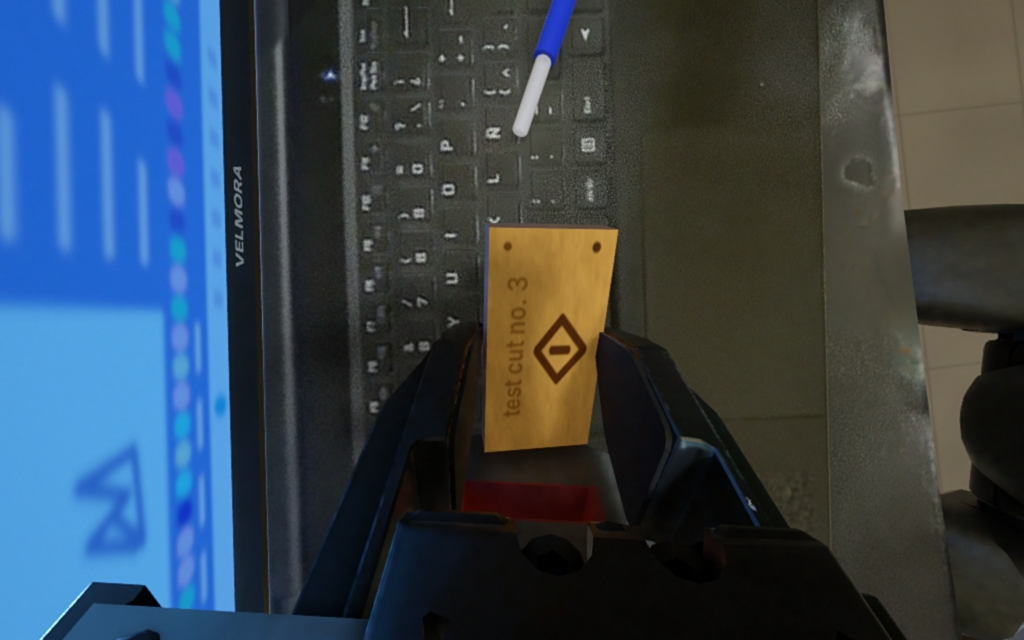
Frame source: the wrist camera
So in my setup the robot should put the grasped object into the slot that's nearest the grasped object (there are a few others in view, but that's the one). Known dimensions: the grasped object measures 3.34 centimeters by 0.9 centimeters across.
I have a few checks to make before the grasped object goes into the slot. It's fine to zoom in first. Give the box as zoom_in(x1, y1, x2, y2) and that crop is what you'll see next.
zoom_in(350, 160, 790, 600)
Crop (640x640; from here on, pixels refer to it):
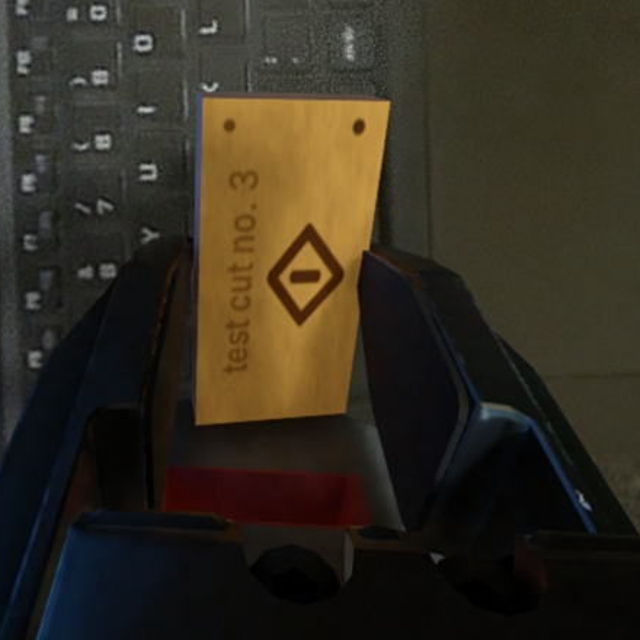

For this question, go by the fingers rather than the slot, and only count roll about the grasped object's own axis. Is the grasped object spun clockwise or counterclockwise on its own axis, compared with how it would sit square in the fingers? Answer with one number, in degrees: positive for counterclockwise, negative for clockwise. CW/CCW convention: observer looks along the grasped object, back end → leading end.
11

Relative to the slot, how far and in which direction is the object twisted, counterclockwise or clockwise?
It's twisted 11° counterclockwise.

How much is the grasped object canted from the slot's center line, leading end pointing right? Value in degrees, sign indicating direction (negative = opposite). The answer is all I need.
1

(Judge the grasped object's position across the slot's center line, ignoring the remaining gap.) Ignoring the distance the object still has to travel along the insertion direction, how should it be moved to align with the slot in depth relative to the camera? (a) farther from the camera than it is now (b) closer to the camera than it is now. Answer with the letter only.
b

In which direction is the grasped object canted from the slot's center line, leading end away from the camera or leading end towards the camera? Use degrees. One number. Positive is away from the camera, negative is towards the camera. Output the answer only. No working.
1

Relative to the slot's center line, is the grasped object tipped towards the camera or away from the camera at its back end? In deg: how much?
Towards, 1°

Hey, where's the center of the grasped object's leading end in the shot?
(267, 405)

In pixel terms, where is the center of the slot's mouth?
(257, 495)

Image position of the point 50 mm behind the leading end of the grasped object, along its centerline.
(285, 193)

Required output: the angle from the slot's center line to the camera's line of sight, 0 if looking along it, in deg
43°

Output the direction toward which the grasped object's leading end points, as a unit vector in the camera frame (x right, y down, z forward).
[-0.04, 0.93, 0.37]

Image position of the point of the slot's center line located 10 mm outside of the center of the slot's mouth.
(261, 453)

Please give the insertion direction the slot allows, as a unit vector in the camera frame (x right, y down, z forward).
[-0.06, 0.93, 0.35]

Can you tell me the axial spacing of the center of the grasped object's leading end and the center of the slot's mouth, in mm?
3.3 mm

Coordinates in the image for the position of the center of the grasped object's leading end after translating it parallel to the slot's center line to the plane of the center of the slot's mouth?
(266, 417)
